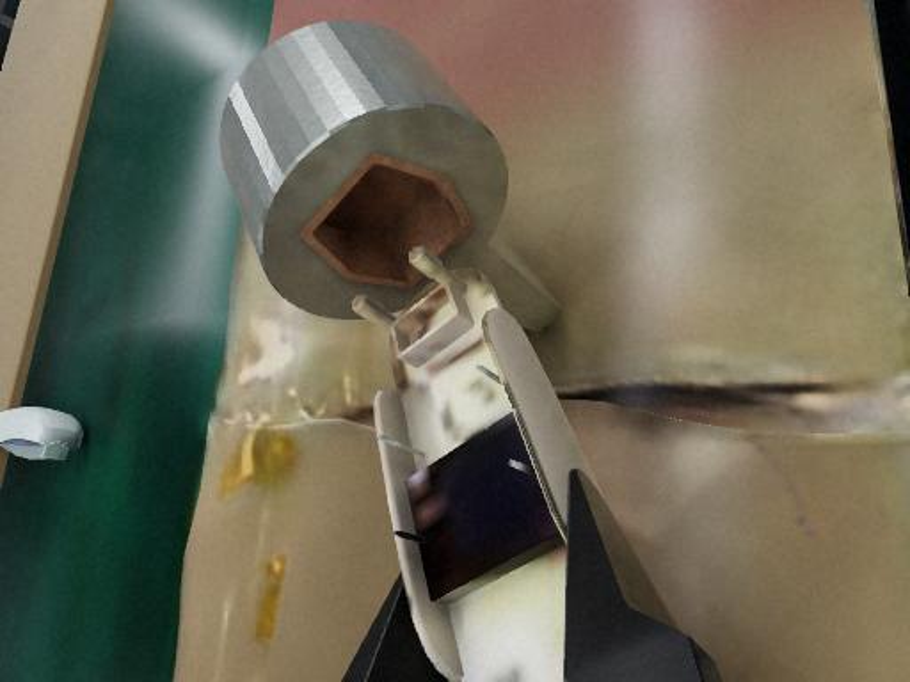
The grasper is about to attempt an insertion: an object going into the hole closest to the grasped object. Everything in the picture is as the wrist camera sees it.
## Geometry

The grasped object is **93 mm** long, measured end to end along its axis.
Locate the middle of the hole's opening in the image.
[394, 230]
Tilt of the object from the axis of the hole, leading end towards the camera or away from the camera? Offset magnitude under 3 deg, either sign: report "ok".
away
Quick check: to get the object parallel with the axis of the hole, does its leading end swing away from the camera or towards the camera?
towards
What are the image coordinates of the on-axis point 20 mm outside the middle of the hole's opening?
[431, 290]
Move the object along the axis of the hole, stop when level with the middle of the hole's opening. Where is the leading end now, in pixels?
[404, 249]
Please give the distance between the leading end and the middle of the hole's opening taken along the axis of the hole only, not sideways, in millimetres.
13.4 mm
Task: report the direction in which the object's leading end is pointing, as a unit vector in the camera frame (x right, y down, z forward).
[-0.24, -0.72, 0.65]
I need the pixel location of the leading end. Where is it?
[428, 287]
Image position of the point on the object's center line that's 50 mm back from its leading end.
[489, 481]
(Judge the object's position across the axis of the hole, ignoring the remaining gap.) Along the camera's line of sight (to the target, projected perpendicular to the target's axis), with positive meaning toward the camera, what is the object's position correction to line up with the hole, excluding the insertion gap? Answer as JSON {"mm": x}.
{"mm": 7.5}
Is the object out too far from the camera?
Yes
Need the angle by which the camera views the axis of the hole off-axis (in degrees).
47 deg
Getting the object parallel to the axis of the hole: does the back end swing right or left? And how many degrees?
right, 9 deg
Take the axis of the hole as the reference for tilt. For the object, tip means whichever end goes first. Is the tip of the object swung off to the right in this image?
Yes.
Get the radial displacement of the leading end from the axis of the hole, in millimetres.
7.5 mm
